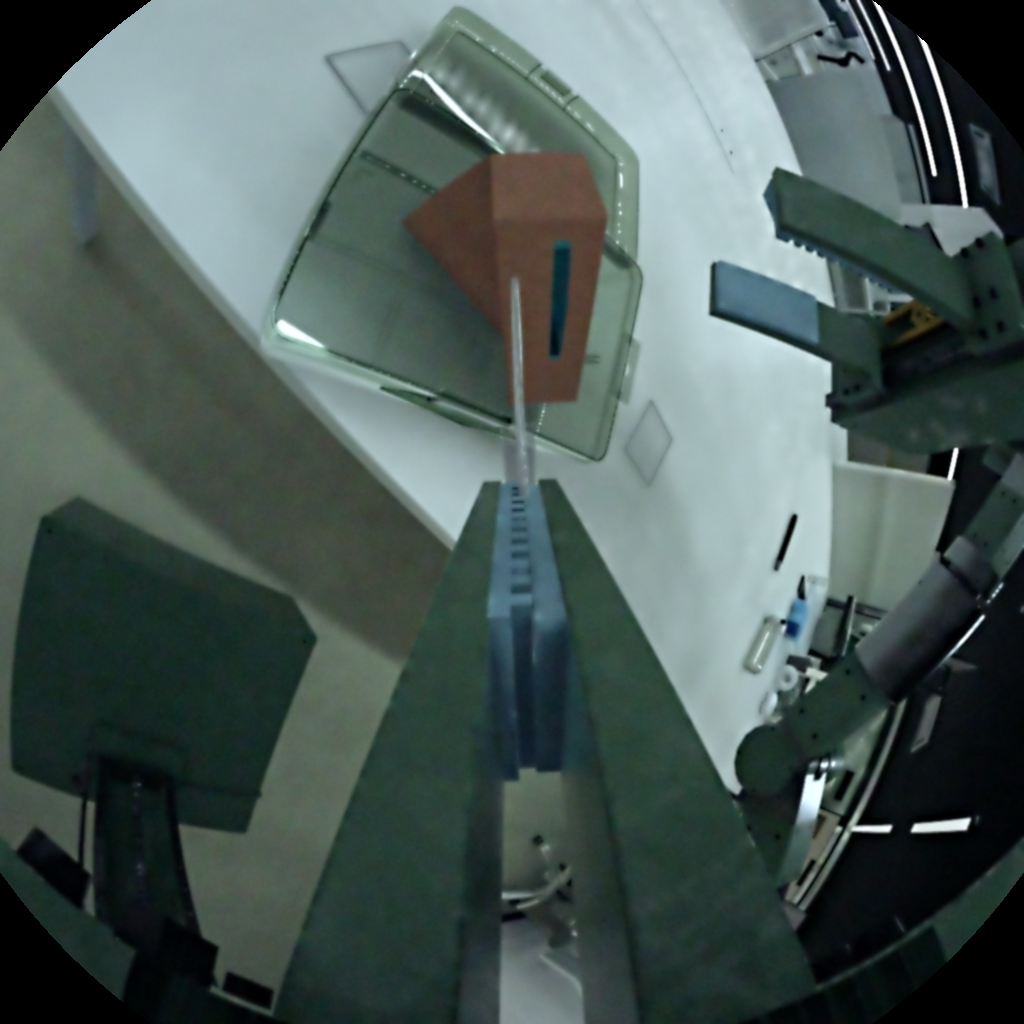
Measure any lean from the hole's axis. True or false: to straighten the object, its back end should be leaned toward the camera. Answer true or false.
false
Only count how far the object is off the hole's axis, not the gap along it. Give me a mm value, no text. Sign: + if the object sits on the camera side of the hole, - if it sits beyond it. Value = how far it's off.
5
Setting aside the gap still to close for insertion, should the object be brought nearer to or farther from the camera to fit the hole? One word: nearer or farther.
farther
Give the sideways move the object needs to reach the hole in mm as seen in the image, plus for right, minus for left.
+14 mm
